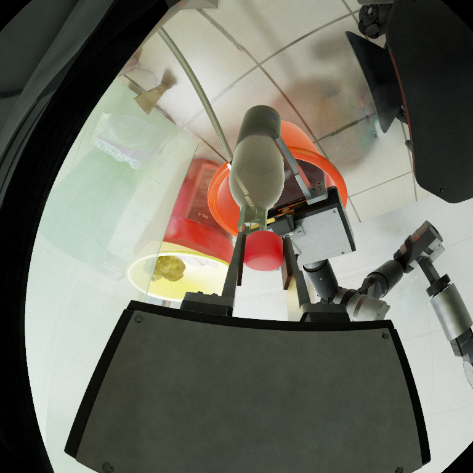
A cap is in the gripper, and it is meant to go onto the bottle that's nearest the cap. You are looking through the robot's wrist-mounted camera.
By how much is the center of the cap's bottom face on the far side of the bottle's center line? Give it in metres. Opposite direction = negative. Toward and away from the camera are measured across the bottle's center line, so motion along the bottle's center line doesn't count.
-0.003

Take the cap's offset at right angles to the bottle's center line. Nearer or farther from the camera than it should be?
nearer

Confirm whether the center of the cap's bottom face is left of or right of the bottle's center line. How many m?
0.011 m right

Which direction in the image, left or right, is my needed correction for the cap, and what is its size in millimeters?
Left, 11 mm
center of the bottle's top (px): (252, 230)
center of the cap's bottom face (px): (264, 240)
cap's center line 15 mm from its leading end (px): (263, 255)
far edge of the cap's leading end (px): (263, 249)
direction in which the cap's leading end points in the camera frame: [0.11, -0.83, 0.55]
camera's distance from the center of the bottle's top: 19.0 cm
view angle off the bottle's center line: 54°
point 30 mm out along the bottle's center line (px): (249, 260)
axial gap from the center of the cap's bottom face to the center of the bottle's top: 0.011 m
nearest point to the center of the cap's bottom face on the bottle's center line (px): (251, 241)
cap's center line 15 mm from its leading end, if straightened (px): (263, 255)
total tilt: 1°
